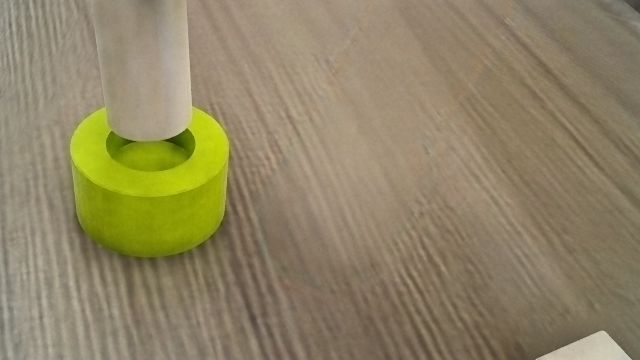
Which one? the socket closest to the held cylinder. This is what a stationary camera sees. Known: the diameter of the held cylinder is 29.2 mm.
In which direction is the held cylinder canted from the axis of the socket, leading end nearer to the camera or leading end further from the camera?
Nearer
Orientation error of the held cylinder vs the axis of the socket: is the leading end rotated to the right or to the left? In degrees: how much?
Right, 4°
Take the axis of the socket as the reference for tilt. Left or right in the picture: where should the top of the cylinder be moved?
Right
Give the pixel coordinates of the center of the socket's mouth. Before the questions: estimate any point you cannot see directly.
(151,142)
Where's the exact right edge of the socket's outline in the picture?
(195,142)
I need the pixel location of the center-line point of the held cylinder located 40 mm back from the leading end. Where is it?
(140,13)
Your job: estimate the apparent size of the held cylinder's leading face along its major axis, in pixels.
85 px
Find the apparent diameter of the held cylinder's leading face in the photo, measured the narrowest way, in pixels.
46 px
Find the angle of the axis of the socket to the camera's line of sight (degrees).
51°
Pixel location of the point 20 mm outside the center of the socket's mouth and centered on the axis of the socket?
(150,97)
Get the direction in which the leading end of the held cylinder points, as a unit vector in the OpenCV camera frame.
[-0.06, 0.79, 0.62]
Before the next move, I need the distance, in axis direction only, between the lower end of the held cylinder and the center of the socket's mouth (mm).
11 mm
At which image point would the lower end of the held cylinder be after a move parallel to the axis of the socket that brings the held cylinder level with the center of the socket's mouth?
(150,143)
